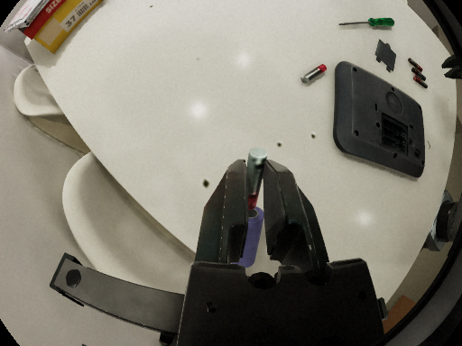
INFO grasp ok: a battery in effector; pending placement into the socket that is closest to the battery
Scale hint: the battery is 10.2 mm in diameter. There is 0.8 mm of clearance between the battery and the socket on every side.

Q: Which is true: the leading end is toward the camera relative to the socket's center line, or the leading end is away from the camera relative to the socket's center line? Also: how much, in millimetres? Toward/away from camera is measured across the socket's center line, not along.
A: 0.2 mm toward
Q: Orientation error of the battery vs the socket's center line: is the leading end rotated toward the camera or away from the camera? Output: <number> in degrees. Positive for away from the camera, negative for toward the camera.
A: 17
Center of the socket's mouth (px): [249, 212]
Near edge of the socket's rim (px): [248, 217]
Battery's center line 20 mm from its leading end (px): [252, 184]
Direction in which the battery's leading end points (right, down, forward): [-0.06, 0.77, 0.64]
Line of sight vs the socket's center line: 56°
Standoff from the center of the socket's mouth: 5.6 mm
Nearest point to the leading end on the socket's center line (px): [249, 205]
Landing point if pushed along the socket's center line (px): [247, 212]
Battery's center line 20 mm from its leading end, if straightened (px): [251, 179]
